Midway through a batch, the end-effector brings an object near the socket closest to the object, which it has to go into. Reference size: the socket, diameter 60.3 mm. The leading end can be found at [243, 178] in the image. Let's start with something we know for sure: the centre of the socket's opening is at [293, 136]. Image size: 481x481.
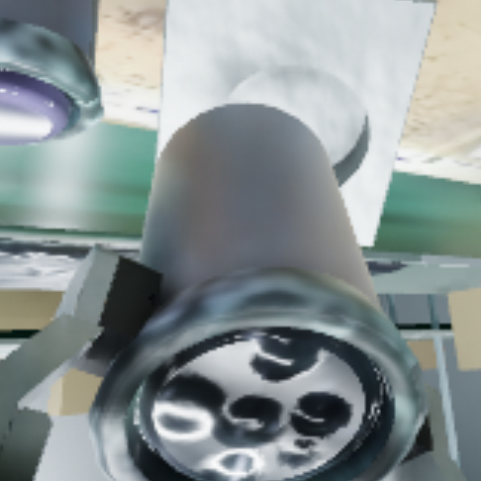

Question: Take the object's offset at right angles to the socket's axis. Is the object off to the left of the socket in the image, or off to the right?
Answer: It's off to the left.
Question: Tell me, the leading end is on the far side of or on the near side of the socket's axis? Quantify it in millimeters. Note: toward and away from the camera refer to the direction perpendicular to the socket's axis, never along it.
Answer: 0.8 mm to the near side
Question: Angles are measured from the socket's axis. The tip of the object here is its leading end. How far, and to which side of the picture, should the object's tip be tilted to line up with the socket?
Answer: 7° to the right
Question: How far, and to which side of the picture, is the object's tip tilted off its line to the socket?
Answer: 7° to the left
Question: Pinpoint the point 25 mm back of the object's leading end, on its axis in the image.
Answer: [246, 221]
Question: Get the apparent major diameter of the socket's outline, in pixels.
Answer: 153
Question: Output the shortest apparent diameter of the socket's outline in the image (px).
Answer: 135
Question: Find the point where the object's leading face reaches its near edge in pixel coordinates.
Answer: [248, 100]
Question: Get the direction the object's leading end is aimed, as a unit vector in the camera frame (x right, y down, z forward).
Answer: [-0.10, -0.43, 0.90]
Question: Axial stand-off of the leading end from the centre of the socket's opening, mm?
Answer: Unclear from this far: about 16 to 40 mm. A closer look would settle it.
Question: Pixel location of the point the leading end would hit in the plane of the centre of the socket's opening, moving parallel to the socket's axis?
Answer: [251, 131]
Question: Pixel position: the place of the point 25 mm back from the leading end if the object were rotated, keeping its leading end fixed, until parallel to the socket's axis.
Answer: [236, 222]
